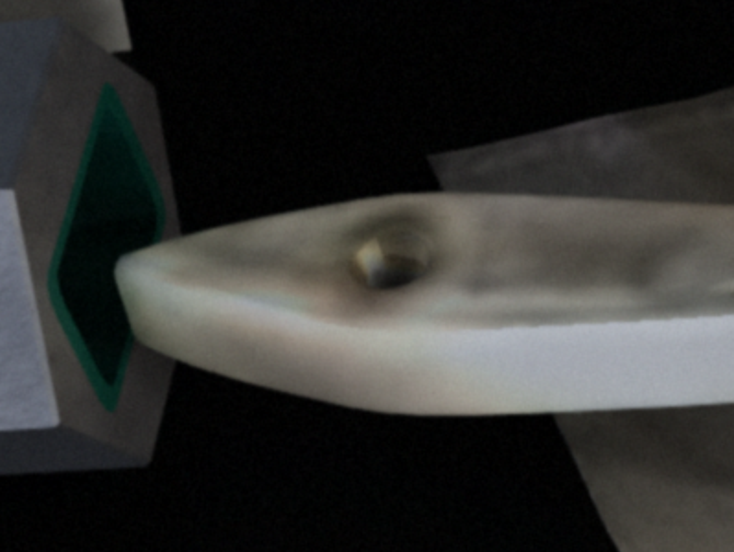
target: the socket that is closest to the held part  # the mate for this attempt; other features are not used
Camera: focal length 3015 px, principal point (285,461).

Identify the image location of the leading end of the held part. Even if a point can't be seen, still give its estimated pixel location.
(126,301)
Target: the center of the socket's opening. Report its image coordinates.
(109,246)
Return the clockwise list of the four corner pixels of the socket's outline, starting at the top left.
(107,98), (160,213), (111,395), (53,282)
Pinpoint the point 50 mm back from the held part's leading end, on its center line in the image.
(605,301)
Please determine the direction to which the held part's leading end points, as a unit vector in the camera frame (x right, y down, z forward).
[-0.96, -0.02, 0.28]
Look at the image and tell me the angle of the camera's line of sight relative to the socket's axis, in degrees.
67.9°
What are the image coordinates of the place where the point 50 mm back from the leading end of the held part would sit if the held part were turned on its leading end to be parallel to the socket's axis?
(600,264)
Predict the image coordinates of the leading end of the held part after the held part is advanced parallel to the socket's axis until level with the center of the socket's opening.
(97,303)
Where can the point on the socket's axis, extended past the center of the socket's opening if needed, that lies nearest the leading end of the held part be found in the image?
(137,244)
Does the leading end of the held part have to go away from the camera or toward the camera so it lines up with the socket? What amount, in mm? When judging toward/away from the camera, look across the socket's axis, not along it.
away, 5 mm
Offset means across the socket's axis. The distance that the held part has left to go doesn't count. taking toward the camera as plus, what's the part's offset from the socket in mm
+5 mm
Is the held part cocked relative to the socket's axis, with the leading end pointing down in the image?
no
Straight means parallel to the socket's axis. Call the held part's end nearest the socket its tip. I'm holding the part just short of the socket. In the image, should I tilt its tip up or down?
Down
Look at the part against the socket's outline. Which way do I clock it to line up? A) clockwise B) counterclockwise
B
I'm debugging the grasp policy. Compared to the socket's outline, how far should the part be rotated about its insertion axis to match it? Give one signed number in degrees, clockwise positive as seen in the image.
-3.1°
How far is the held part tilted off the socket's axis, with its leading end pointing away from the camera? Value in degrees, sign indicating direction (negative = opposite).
-2.4
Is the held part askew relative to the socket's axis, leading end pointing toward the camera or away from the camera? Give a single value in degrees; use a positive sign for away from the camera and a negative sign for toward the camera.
-2.4
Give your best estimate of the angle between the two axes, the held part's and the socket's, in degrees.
4.9°
